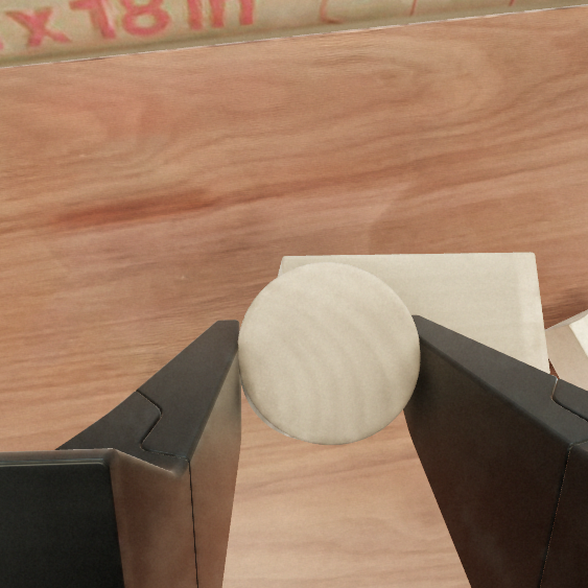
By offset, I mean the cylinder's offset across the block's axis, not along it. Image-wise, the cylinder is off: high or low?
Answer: Low
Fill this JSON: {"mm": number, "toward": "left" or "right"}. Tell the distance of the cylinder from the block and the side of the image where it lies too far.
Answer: {"mm": 26.2, "toward": "left"}
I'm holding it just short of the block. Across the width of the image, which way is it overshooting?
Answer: To the left.
